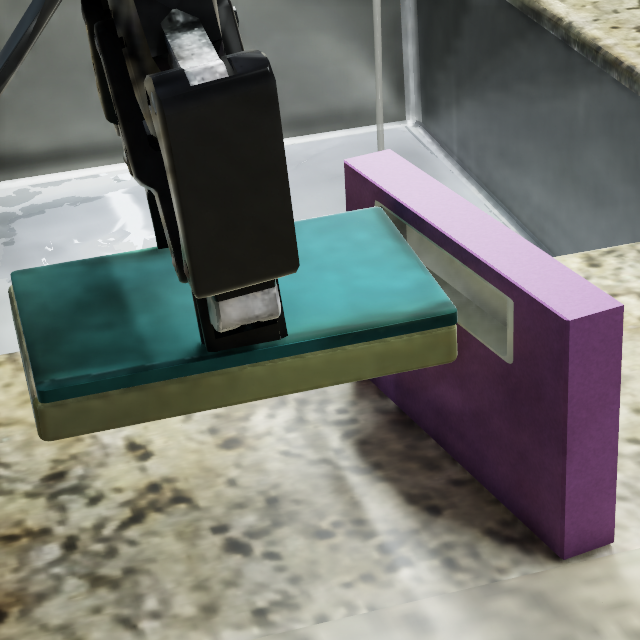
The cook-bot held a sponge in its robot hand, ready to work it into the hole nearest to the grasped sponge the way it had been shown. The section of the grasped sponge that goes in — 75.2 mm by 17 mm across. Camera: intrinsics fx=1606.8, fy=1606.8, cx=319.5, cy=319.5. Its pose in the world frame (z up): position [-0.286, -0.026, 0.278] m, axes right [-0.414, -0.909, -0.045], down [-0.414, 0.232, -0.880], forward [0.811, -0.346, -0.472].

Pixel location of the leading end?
(417, 278)

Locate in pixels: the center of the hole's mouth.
(438, 277)

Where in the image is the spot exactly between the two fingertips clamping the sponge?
(228, 346)

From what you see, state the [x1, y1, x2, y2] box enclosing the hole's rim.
[377, 203, 507, 360]

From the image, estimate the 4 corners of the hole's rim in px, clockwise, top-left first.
(377, 203), (507, 298), (507, 360), (379, 259)

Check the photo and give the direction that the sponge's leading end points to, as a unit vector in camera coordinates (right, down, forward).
[0.96, -0.18, 0.20]

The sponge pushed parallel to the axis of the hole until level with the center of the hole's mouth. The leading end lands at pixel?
(446, 271)

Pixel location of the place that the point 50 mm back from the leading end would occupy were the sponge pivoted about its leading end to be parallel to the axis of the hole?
(262, 319)

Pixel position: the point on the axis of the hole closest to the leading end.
(410, 284)

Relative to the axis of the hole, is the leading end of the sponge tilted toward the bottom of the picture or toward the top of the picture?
down

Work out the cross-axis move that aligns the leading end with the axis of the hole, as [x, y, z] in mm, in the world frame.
[4.8, 0.1, -4.1]

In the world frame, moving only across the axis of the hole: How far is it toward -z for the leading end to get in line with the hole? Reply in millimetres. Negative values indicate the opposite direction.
4

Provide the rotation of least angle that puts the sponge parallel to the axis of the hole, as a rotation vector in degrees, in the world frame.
[1, 0, 11]

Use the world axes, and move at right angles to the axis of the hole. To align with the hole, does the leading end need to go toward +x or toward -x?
+x

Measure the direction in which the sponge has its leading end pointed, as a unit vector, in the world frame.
[-0.16, -0.99, 0.02]

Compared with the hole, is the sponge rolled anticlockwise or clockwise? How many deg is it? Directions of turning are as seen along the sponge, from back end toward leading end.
clockwise, 1 degree

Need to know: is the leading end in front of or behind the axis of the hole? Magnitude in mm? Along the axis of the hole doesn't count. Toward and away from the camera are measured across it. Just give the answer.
in front, 6 mm

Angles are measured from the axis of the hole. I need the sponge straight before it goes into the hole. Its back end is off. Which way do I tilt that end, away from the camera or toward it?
Toward the camera.

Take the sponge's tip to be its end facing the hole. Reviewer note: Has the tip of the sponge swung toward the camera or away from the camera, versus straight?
The tip has swung 10° toward the camera.
